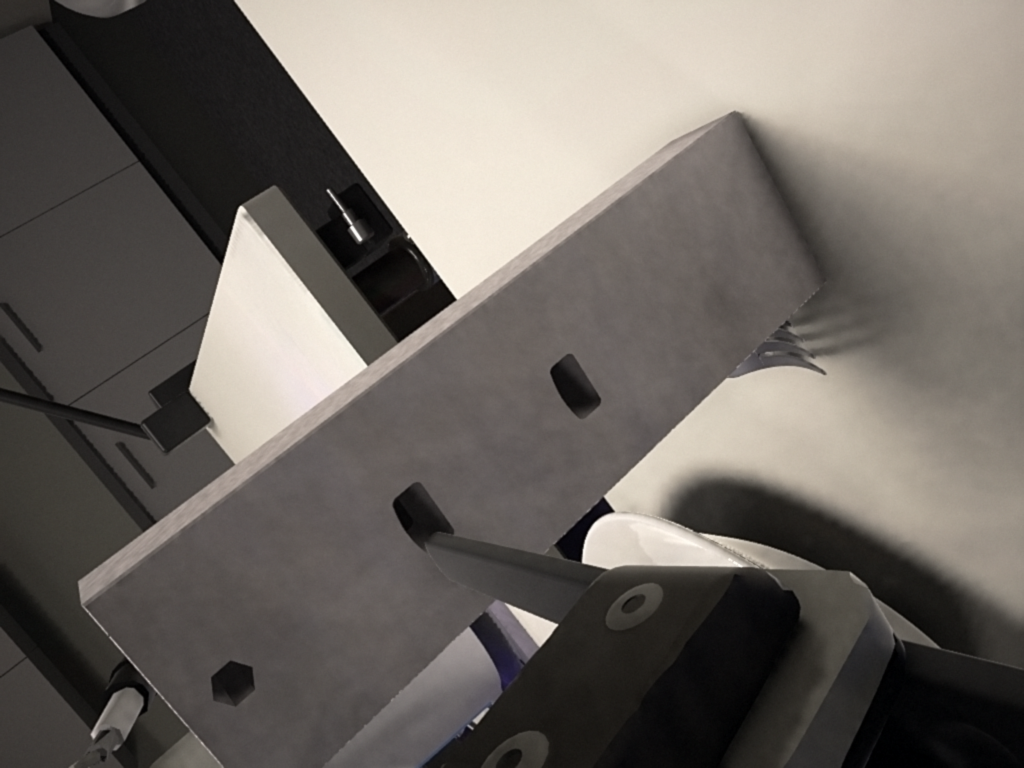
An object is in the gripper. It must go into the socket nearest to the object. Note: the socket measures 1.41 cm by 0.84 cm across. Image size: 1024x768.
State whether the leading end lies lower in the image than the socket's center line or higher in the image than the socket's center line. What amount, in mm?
5.4 mm lower

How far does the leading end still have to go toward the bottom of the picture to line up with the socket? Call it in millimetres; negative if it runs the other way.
-5.4

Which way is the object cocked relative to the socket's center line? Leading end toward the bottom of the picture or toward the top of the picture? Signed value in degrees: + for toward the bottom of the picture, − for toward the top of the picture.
0

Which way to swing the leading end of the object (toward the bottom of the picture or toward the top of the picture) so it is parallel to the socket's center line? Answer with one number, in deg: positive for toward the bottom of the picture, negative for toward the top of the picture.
0

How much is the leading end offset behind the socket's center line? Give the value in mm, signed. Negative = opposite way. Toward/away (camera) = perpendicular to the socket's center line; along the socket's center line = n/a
-5.0

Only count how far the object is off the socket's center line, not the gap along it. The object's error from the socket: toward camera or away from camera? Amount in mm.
Toward camera, 5.0 mm.

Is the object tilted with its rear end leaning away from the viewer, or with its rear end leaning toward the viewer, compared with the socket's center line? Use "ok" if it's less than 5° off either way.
ok

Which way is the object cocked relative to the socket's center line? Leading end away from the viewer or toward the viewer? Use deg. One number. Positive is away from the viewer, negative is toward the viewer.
+1

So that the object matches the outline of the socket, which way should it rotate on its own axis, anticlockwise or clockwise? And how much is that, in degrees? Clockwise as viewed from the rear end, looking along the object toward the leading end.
1° anticlockwise

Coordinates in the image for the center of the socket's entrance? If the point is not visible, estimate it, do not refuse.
(422,519)

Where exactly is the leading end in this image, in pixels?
(440,555)

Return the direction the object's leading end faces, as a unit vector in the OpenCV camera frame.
[-0.45, 0.05, 0.89]

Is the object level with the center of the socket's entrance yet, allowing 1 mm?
no

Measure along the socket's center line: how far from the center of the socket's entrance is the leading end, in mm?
24.3 mm

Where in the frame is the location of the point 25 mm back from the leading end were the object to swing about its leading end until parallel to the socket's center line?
(508,576)

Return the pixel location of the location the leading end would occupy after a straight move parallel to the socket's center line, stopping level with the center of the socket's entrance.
(391,540)

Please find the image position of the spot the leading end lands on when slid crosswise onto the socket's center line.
(474,531)
